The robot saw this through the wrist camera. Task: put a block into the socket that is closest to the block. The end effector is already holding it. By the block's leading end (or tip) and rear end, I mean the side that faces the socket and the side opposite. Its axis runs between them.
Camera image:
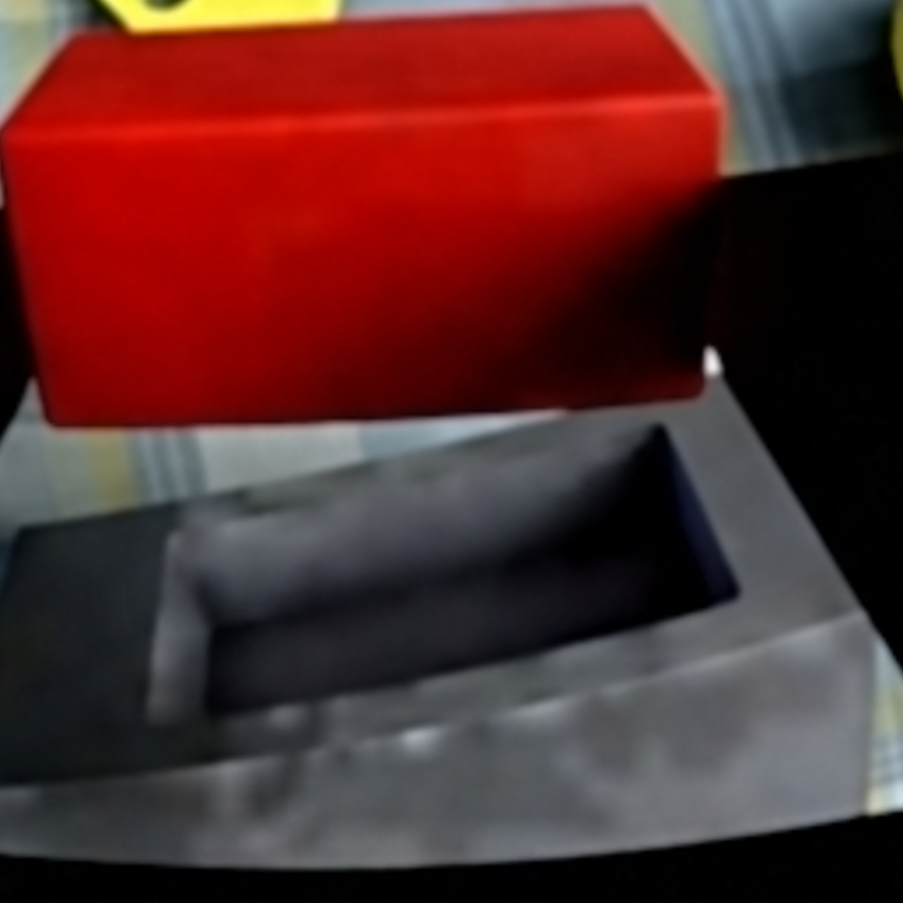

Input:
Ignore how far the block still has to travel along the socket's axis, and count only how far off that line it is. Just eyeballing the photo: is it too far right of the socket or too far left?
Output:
It's too far right.
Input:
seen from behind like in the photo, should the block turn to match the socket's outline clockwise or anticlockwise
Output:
anticlockwise
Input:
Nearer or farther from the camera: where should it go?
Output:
farther
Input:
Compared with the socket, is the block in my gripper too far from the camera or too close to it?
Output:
It's too close to the camera.
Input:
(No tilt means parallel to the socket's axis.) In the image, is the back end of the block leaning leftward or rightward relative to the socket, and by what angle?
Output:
Rightward, 10°
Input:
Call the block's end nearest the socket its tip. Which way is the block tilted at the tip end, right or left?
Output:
Left
